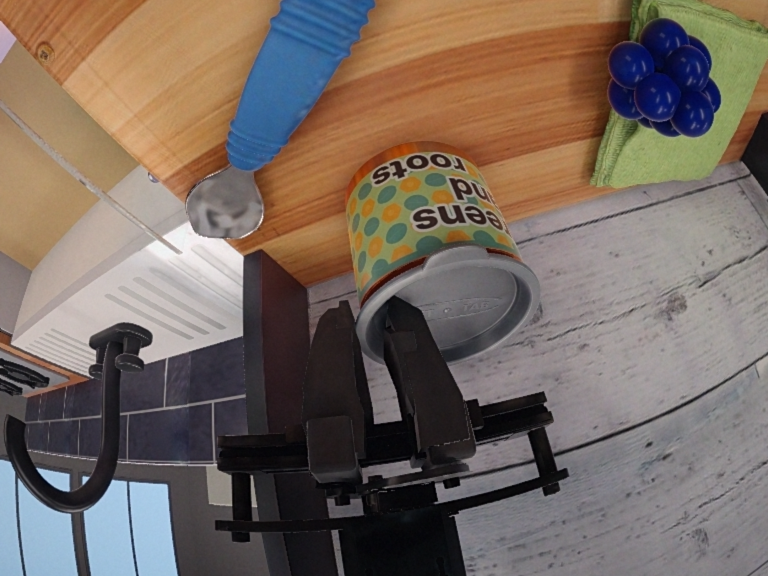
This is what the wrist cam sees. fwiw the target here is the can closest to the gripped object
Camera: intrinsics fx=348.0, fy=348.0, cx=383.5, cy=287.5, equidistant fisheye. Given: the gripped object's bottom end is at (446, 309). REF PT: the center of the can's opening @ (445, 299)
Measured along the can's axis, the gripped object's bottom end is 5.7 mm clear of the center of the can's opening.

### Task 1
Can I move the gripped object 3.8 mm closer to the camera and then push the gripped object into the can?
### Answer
No. That move goes the wrong way. Tilt the gripped object's rear end 2° left and 9° farther from the camera, pivoting on its leading end. Move the gripped object 3.8 mm farther from the camera. Then push it straight in.
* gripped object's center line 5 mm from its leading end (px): (450, 321)
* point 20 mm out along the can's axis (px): (458, 350)
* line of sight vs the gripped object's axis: 57°
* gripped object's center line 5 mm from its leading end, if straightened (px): (450, 322)
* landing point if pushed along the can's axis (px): (443, 295)
